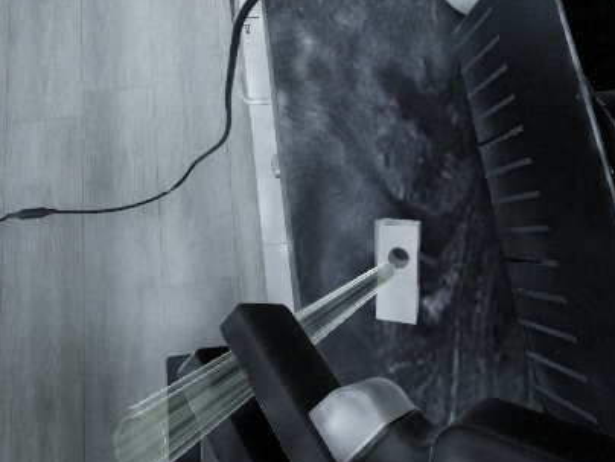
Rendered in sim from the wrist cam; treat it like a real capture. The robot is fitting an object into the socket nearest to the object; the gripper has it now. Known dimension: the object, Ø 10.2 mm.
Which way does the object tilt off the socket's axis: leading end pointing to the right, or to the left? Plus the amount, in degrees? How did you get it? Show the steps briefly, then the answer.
Leading end at (388, 270)
50 mm back along its center line: (369, 284)
If it were straight, that would be at (376, 292)
The difference has a component of 7.3 px to the left
At about 2.12 px/mm, that's 7.3 / 2.12 = 3.4 mm
Its rear end leans asin(3.4 / 50) = 4° that way, so its leading end points to the right
Answer: right, 4°
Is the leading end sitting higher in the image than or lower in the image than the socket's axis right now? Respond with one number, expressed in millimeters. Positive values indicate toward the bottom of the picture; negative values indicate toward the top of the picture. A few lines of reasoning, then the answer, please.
Leading end at (388, 270), socket at (398, 258)
Gap along the axis ≈ 10.2 mm
Pushed straight in, it lands at (390, 267)
Its miss has a component of 9.7 px toward the bottom of the picture
Scale that way ≈ 1.72 px/mm
Offset = 9.7 / 1.72 = 5.6 mm
Answer: 5.6
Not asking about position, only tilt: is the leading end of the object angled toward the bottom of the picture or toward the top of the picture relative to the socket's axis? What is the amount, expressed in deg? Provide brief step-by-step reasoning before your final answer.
Leading end at (388, 270)
50 mm back along its center line: (369, 284)
If it were straight, that would be at (376, 292)
The difference has a component of 7.6 px toward the top of the picture
At about 2.18 px/mm, that's 7.6 / 2.18 = 3.5 mm
Its rear end leans asin(3.5 / 50) = 4° that way, so its leading end points toward the bottom of the picture
Answer: down, 4°
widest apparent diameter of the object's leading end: 19 px
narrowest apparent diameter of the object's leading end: 17 px
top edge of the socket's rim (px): (398, 247)
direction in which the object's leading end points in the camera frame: [0.35, 0.16, 0.92]
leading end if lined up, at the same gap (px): (396, 261)
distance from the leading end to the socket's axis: 7.4 mm
